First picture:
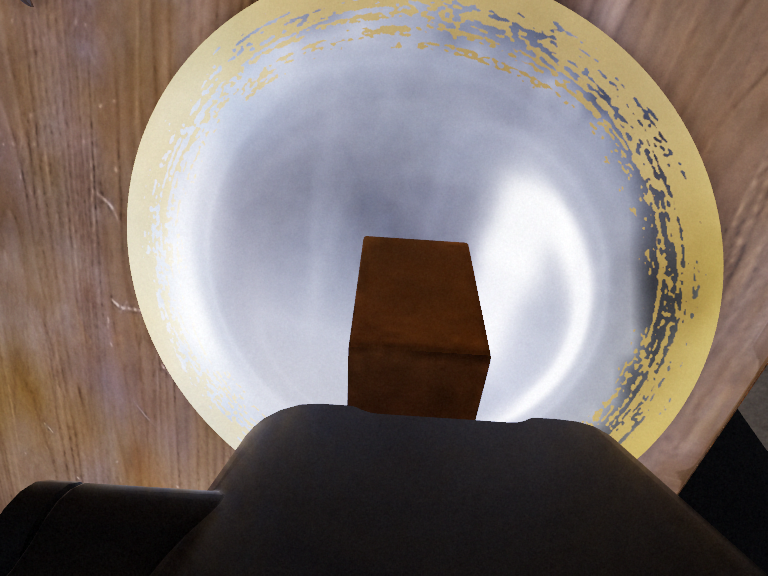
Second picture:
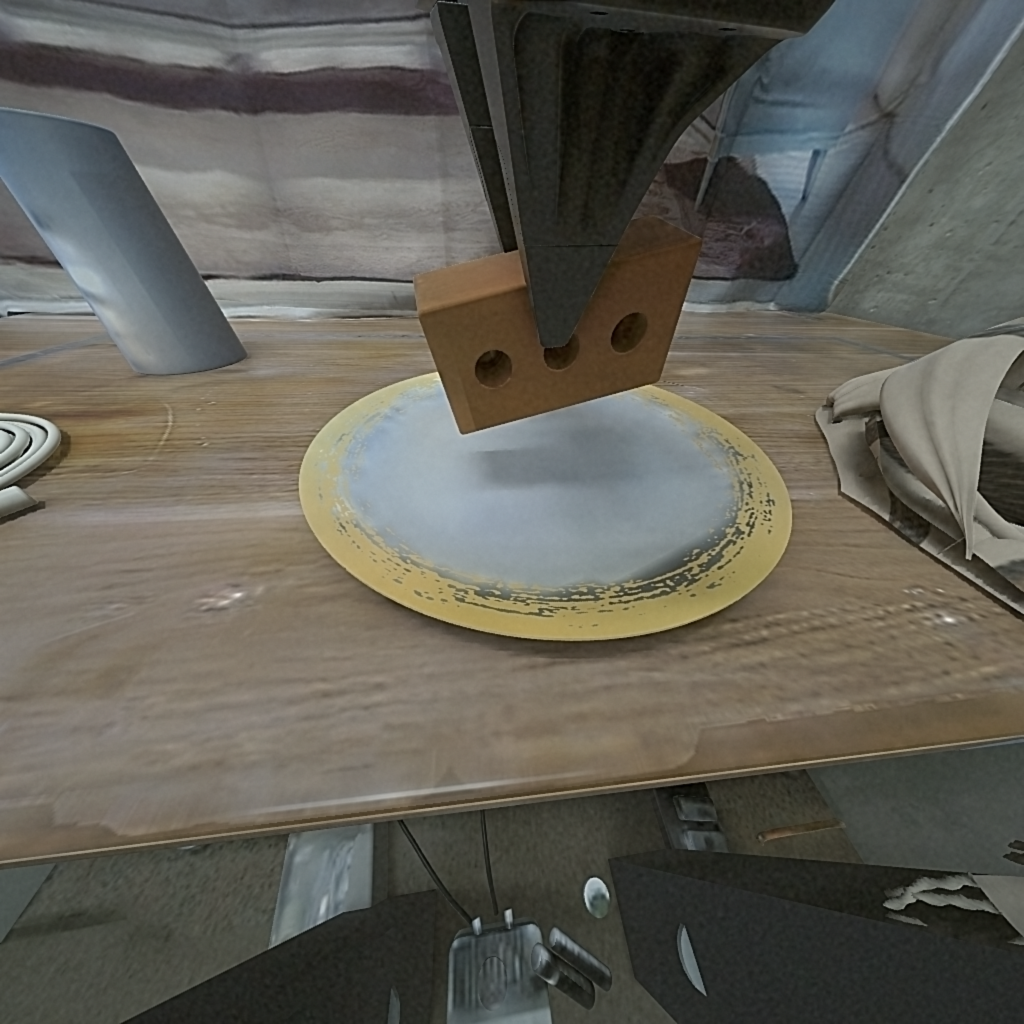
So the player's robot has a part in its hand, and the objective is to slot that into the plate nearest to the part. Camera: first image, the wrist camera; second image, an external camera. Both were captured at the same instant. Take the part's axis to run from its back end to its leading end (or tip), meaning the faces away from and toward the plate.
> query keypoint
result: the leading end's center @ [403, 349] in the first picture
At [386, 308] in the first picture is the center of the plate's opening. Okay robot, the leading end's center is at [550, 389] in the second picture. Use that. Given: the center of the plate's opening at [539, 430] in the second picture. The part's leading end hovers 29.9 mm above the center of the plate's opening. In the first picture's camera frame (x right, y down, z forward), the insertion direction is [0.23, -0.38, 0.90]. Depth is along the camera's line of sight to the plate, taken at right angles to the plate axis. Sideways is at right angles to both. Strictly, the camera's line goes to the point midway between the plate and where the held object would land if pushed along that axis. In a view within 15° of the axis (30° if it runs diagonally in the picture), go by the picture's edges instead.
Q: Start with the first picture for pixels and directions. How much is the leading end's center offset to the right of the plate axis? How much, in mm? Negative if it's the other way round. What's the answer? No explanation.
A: +13
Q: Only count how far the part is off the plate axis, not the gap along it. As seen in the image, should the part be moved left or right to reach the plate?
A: Left
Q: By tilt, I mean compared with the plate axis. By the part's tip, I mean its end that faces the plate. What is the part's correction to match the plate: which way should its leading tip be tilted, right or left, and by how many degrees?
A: Right, 15 degrees
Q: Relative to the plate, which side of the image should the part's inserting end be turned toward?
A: Right
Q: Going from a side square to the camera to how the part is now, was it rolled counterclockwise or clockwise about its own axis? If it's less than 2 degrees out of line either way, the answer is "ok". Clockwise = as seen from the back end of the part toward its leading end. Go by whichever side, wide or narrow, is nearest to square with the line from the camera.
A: Clockwise
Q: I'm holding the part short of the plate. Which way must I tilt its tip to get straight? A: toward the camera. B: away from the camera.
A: B
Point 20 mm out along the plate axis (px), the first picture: [375, 329]
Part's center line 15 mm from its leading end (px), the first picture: [403, 378]
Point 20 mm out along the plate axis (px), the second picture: [542, 398]
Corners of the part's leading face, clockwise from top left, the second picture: [452, 395], [627, 348], [659, 382], [461, 436]
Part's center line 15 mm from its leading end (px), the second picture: [549, 361]
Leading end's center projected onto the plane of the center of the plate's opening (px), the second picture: [544, 441]
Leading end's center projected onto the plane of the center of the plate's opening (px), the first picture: [416, 316]
